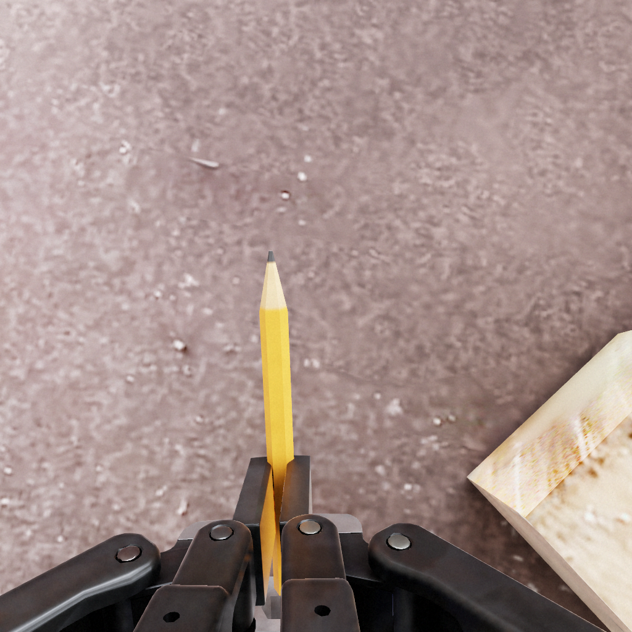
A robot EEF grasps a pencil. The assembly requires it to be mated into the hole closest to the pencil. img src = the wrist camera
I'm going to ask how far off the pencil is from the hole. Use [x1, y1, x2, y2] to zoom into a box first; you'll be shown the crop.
[250, 532, 350, 632]
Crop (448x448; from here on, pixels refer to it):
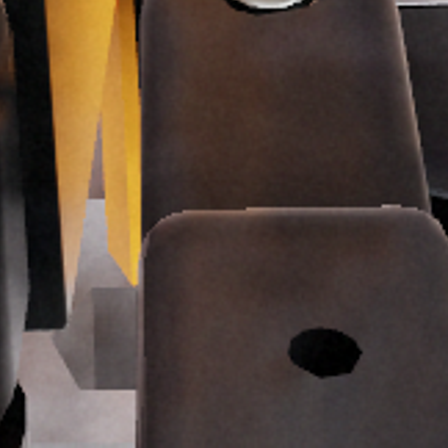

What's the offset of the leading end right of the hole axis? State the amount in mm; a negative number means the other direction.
3.0

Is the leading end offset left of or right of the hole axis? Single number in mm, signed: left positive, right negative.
-3.0

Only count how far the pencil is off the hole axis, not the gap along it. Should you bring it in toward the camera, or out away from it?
In toward the camera

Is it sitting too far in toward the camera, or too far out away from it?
Too far out away from it

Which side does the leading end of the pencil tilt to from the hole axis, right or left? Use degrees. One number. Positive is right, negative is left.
1
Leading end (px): (164, 248)
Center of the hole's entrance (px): (122, 337)
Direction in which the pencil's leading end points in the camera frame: [0.03, 0.98, 0.21]
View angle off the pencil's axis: 50°
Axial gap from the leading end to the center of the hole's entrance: 5.2 mm
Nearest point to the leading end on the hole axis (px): (120, 272)
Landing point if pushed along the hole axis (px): (165, 312)
